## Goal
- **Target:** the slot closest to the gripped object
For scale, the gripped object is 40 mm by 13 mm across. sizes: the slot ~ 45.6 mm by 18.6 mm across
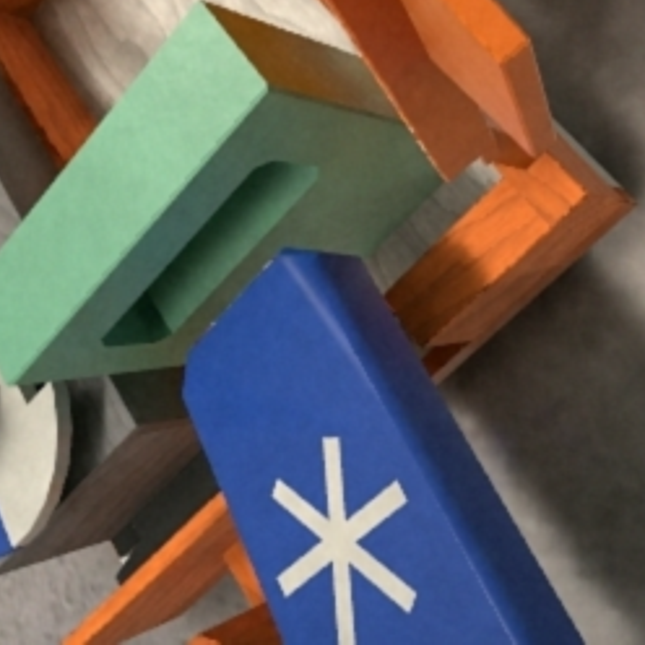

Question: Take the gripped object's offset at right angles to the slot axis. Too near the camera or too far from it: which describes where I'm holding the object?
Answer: Too far from it.

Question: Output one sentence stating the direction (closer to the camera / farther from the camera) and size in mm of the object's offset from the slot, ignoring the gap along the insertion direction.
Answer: The object is 7.8 mm farther from the camera.

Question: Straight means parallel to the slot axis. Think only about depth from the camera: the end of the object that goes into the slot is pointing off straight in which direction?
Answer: Away from the camera

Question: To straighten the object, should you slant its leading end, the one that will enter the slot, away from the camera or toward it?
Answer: toward

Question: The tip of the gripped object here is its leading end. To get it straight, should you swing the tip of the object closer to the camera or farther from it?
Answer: closer

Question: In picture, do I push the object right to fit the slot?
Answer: No

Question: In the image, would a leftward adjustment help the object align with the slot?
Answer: Yes

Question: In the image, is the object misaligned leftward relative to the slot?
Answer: No

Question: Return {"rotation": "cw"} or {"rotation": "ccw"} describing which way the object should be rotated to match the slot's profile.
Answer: {"rotation": "cw"}

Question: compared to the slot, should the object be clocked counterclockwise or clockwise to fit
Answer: clockwise

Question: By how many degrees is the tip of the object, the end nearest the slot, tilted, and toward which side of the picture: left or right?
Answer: 7° to the right

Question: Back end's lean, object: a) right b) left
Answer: b
